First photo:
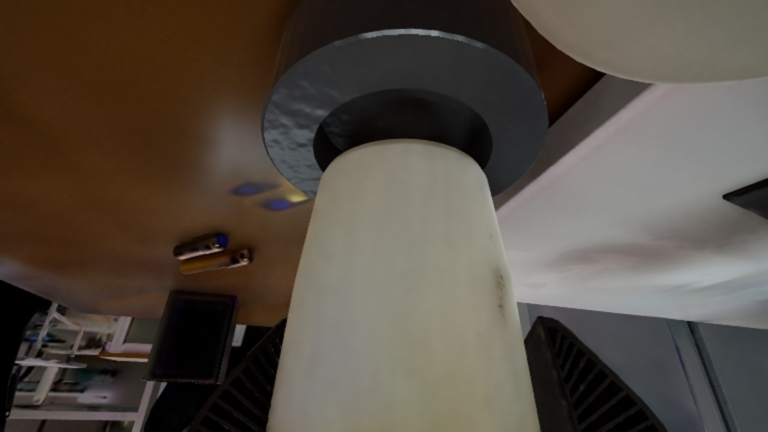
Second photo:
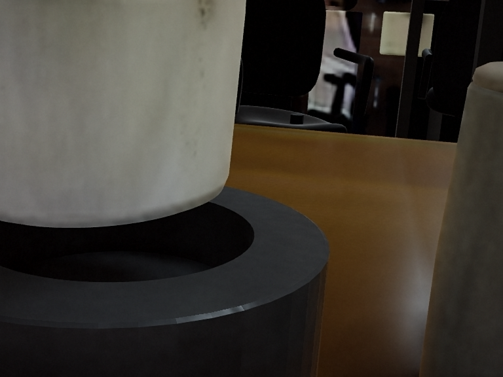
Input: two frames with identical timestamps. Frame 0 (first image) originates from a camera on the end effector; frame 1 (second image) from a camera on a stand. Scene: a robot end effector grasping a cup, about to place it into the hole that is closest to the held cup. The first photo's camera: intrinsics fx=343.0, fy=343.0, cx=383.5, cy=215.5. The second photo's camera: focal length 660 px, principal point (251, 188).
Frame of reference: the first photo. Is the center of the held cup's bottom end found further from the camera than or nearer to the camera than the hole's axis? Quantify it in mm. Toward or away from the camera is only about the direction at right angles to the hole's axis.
Further, 5 mm
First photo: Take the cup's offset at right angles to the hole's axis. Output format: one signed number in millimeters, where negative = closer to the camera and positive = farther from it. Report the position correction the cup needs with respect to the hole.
-5
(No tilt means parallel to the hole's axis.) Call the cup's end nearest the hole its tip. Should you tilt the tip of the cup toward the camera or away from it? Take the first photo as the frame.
away
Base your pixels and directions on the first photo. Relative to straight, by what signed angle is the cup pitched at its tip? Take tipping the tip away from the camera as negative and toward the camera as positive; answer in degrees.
+3.6°
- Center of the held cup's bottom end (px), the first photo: (402, 183)
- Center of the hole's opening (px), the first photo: (401, 158)
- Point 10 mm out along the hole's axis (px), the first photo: (401, 177)
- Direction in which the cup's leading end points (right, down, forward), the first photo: [0.03, -0.91, 0.41]
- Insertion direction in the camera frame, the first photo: [0.02, -0.88, 0.47]
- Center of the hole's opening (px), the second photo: (117, 226)
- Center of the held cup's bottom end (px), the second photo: (99, 192)
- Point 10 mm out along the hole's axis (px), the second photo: (117, 191)
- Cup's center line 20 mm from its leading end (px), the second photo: (95, 116)
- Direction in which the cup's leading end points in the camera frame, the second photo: [0.00, 0.96, 0.27]
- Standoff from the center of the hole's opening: 10 mm
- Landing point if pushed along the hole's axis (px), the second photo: (99, 227)
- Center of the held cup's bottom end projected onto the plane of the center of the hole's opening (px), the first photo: (402, 164)
